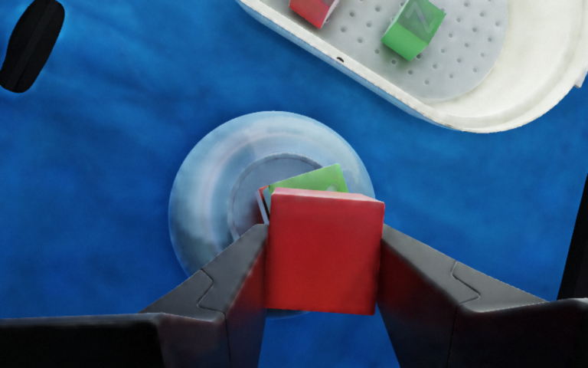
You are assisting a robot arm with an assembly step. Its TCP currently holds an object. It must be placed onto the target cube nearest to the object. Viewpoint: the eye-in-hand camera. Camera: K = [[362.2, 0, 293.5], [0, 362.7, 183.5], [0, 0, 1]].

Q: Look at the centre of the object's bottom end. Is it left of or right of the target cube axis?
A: Left

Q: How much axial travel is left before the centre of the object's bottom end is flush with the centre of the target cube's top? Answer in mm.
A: Hard to tell when looking along the axis: probably 7 to 22 mm. A side view would help.
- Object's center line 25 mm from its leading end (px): (322, 251)
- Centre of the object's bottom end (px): (315, 234)

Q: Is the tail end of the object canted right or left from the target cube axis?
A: Left
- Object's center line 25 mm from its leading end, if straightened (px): (335, 238)
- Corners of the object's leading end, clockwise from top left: (275, 186), (362, 193), (354, 280), (268, 274)
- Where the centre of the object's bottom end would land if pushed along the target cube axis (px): (307, 232)

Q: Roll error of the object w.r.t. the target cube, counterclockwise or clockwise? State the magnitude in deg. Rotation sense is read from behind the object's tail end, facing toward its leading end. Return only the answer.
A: Clockwise, 22 degrees
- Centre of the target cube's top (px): (316, 210)

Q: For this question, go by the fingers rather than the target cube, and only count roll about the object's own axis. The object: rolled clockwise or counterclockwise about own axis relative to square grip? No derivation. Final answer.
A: Clockwise
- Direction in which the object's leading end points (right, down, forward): [-0.02, -0.05, 1.00]
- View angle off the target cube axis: 13 degrees

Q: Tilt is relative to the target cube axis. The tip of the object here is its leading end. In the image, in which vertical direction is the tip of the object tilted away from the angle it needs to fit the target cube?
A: Up

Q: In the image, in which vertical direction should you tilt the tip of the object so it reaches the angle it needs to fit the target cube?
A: Down

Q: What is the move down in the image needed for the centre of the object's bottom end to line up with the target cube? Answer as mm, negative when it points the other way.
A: -8.2

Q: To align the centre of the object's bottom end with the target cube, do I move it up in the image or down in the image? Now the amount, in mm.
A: Up, 8.2 mm
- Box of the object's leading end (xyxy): [268, 186, 362, 280]
